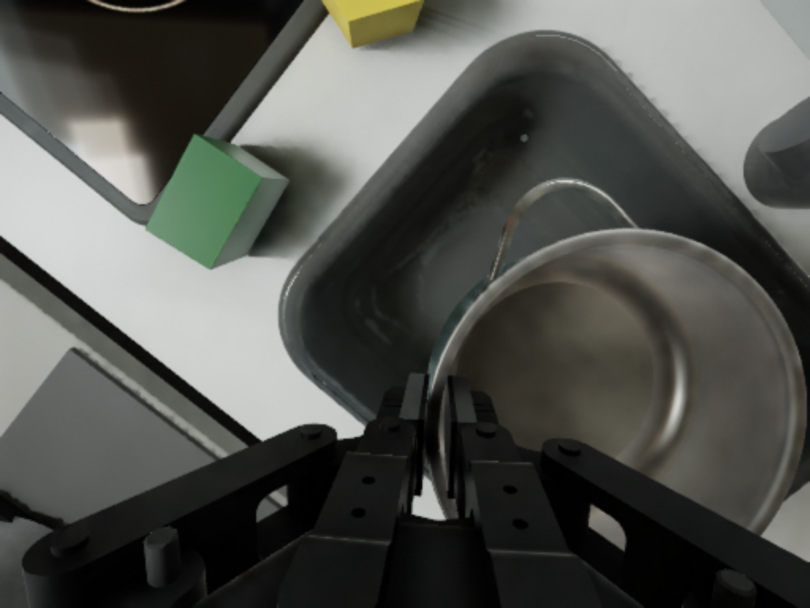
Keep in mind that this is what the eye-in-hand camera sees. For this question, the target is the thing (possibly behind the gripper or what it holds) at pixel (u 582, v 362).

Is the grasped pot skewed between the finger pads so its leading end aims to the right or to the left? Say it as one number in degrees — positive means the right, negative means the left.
-8
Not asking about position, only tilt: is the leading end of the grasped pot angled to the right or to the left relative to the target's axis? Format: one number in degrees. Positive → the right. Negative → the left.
-5
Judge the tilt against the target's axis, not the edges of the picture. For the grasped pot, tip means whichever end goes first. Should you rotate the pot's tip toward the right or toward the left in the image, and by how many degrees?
Toward the right, 5°
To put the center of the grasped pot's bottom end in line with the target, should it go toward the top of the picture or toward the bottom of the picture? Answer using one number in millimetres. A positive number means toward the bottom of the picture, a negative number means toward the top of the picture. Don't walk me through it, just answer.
-5.8
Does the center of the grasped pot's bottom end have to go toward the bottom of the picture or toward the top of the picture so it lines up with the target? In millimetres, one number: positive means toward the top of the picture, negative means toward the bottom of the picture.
+5.8
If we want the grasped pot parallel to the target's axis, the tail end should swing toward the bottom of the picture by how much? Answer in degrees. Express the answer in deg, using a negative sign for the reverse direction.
+8
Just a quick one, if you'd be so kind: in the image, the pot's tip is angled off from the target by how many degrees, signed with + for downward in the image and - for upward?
+8°
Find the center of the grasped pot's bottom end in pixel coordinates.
(555, 383)
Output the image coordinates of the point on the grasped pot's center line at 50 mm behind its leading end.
(617, 425)
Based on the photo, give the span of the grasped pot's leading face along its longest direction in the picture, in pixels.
235 px
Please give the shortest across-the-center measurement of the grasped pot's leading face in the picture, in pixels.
223 px
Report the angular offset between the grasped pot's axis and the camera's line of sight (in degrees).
26°
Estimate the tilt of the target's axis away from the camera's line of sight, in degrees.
28°
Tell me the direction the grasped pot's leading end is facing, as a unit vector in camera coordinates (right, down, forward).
[-0.07, -0.09, 0.99]
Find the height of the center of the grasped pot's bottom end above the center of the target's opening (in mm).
9.6 mm
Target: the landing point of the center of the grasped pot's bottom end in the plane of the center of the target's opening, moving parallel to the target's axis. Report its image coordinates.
(548, 374)
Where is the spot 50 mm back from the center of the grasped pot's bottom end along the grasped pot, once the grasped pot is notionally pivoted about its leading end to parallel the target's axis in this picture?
(602, 446)
